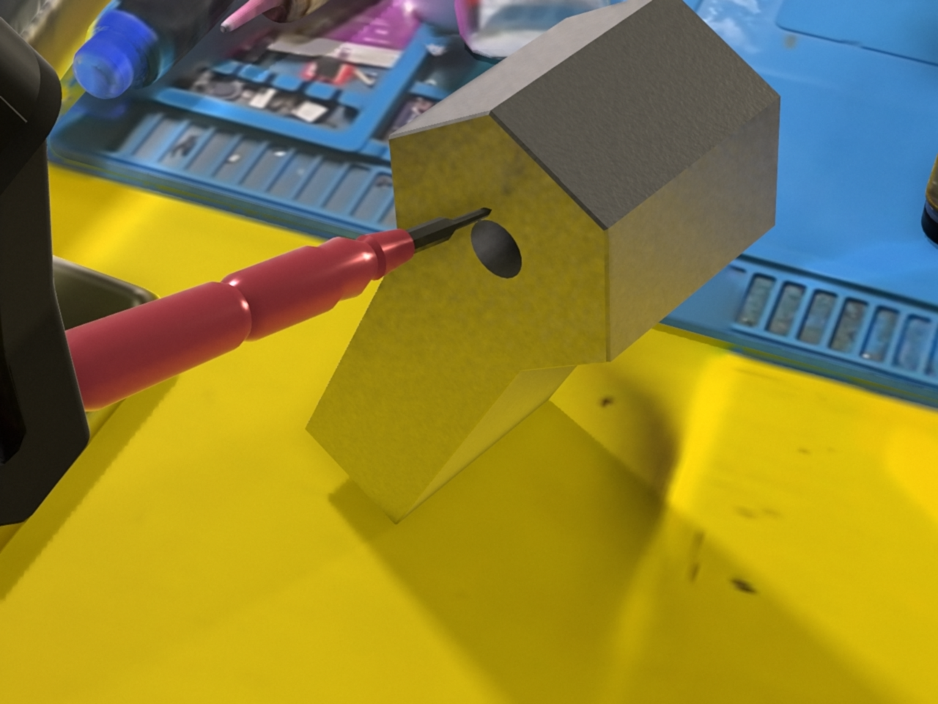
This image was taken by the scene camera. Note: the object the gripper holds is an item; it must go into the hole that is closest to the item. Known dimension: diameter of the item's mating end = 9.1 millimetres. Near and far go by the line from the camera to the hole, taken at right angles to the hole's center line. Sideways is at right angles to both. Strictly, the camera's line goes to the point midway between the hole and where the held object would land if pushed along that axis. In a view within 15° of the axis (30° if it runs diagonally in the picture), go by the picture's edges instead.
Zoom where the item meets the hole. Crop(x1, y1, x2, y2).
crop(270, 50, 600, 380)
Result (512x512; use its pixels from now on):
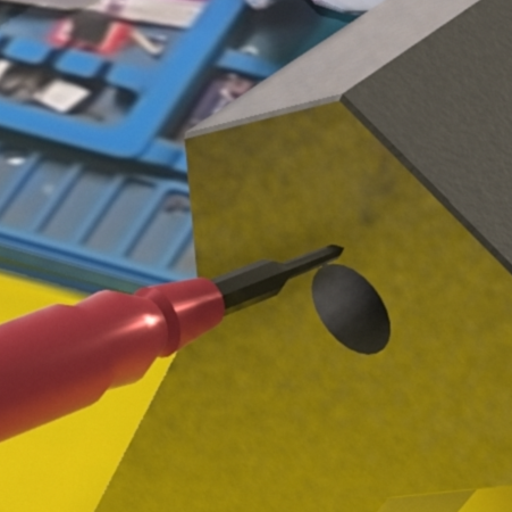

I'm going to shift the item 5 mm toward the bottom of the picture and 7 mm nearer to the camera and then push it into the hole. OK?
No. That move goes the wrong way. Swing the item's rear end 10° toward the bottom of the picture and 7° further from the camera, pivoting on its leading end. Move the item 5 mm toward the bottom of the picture and 7 mm further from the camera. Then guide it straight in.

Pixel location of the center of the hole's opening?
[350, 309]

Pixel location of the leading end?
[344, 247]

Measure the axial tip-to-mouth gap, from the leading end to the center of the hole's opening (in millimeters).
2 mm

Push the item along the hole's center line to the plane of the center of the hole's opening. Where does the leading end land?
[354, 240]

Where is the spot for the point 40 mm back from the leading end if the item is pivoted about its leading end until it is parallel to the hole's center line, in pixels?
[70, 446]
